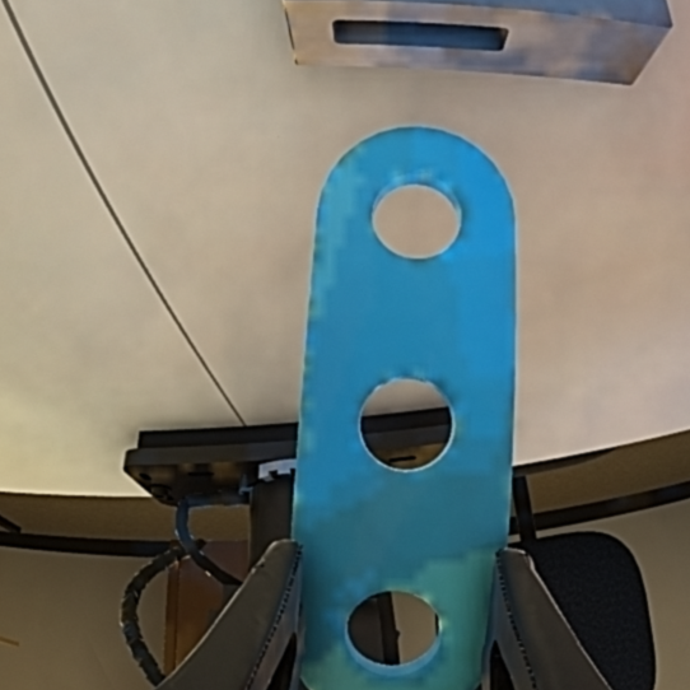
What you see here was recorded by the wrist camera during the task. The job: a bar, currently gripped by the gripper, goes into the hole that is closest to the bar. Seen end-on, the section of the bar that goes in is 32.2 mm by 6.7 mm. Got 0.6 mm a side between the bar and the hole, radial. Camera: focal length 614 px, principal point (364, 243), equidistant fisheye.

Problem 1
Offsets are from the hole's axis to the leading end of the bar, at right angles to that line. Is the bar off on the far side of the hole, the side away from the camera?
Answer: Yes

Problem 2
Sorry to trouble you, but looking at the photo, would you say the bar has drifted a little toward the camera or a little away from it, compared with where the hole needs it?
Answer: away

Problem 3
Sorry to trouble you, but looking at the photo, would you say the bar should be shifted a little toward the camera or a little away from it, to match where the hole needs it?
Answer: toward
